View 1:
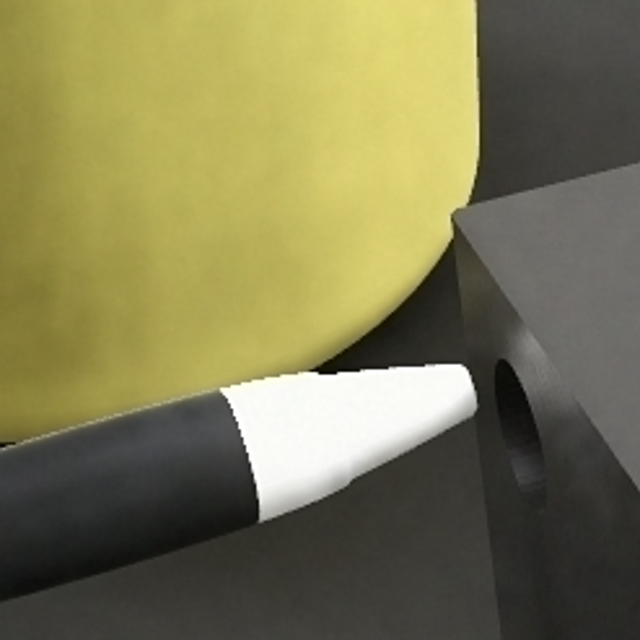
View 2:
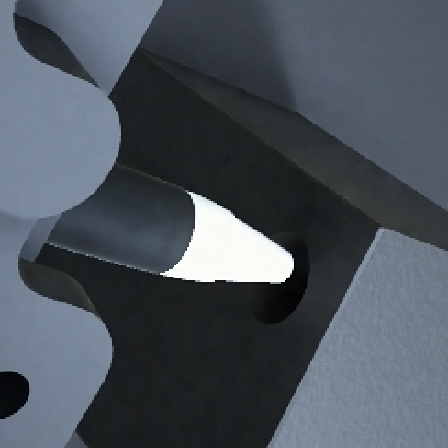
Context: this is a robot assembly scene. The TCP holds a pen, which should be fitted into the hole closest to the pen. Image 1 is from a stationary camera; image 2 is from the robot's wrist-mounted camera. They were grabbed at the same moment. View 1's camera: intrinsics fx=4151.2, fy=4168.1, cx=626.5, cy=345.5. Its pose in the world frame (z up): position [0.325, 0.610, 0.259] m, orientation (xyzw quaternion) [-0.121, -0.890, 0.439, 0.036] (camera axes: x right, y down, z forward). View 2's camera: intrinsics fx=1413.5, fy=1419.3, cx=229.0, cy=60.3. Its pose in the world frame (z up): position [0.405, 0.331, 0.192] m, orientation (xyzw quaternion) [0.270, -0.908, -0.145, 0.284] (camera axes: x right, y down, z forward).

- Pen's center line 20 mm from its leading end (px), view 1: (216, 462)
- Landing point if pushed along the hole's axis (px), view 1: (505, 379)
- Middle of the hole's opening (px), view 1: (520, 435)
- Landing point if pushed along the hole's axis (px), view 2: (300, 272)
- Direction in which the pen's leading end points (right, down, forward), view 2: [0.77, 0.32, 0.56]
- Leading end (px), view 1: (469, 388)
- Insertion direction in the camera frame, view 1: [0.94, -0.24, 0.25]
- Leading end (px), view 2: (284, 267)
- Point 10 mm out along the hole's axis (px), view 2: (218, 258)
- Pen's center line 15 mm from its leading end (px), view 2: (190, 237)
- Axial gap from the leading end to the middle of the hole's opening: 3 mm
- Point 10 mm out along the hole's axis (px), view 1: (394, 469)
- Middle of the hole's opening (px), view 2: (276, 277)
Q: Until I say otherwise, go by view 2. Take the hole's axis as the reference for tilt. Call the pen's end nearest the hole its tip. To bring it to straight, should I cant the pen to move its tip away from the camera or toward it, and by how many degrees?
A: Tip away from the camera, 1.5°
